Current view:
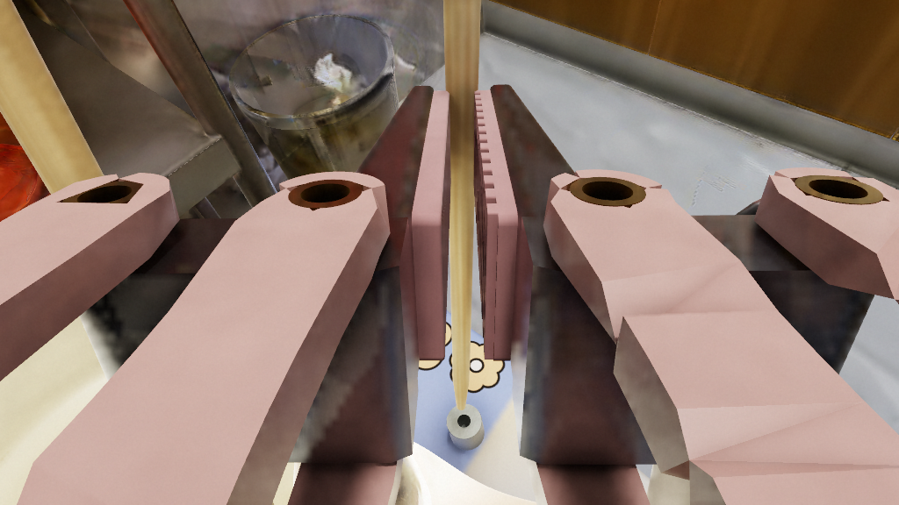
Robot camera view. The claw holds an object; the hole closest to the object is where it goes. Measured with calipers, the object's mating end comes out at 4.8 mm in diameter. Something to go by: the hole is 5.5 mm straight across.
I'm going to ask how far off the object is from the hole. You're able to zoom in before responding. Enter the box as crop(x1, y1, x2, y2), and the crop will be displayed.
crop(420, 360, 520, 460)
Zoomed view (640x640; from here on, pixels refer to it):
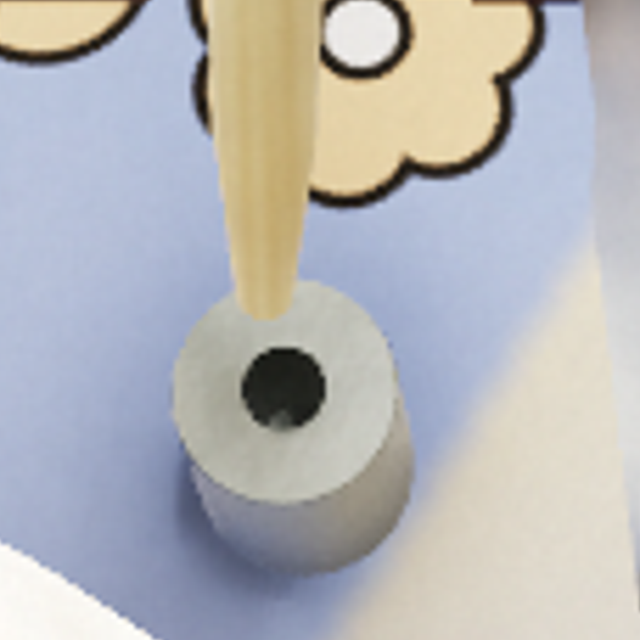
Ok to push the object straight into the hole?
Not yet. Swing the object's rear end 6.9° left and 3.1° closer to the camera, pivoting on its leading end. Shift the object 0.6 mm closer to the camera. Then slide it straight in.
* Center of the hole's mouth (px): (283, 388)
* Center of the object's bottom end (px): (264, 299)
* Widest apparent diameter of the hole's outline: 87 px
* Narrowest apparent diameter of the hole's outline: 83 px
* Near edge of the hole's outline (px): (295, 429)
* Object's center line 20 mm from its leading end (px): (265, 148)
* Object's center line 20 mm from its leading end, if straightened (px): (229, 176)
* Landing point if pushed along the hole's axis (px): (287, 378)
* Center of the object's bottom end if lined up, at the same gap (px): (260, 309)
